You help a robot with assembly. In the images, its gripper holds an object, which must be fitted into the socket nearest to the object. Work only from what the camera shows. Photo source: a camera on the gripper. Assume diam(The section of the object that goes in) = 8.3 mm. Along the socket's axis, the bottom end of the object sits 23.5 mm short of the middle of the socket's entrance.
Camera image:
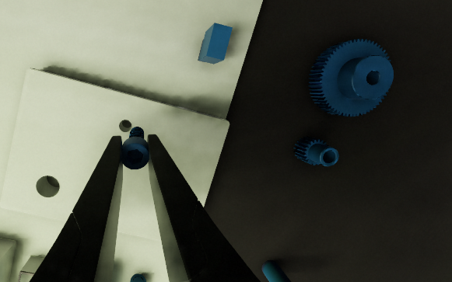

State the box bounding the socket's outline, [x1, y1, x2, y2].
[119, 119, 131, 132]

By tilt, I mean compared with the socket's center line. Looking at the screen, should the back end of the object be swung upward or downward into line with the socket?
upward

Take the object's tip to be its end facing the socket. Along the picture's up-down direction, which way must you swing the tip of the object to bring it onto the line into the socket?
Downward

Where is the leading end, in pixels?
(137, 132)

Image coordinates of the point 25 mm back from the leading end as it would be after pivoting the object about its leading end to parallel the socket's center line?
(134, 146)

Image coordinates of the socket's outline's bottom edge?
(125, 132)

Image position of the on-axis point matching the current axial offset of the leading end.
(120, 133)

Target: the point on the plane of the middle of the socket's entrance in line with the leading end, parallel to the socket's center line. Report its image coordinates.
(138, 125)

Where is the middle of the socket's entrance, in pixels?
(125, 125)

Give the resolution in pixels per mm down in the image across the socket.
1.4
